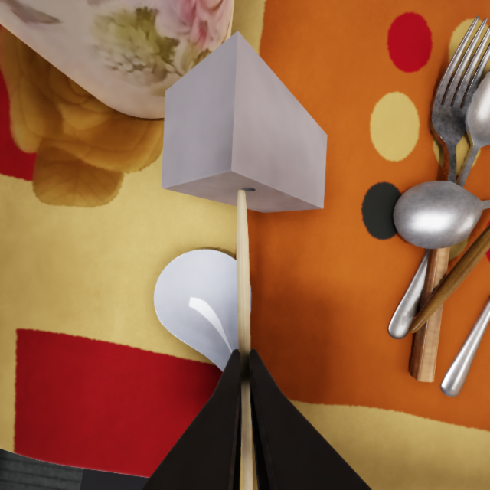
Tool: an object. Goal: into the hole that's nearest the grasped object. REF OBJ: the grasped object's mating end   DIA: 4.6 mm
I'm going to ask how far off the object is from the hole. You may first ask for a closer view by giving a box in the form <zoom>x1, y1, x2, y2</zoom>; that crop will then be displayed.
<zoom>200, 160, 300, 260</zoom>
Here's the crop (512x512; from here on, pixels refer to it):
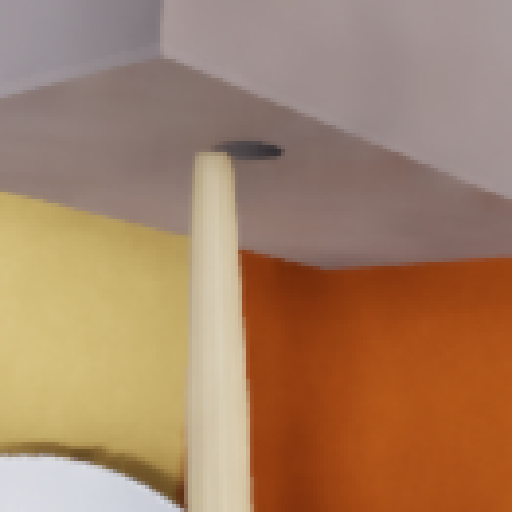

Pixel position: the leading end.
(211, 152)

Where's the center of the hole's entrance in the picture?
(247, 150)

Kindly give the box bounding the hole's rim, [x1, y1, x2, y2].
[211, 140, 284, 159]

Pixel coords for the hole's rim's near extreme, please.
(248, 141)

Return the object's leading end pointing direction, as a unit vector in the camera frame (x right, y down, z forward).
[-0.02, -0.96, -0.27]

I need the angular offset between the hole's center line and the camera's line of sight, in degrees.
76

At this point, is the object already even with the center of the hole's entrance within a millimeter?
Yes

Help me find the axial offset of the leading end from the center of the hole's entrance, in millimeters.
1

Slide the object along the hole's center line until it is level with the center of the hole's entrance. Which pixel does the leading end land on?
(212, 141)

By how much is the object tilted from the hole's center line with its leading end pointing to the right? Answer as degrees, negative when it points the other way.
-4

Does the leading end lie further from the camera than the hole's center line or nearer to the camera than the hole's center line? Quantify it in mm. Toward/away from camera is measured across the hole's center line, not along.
2 mm nearer

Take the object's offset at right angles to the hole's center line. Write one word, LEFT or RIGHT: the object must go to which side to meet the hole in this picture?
RIGHT

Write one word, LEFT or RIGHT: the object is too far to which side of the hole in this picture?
LEFT

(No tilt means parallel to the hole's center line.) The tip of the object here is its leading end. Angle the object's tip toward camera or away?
away

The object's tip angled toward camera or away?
toward
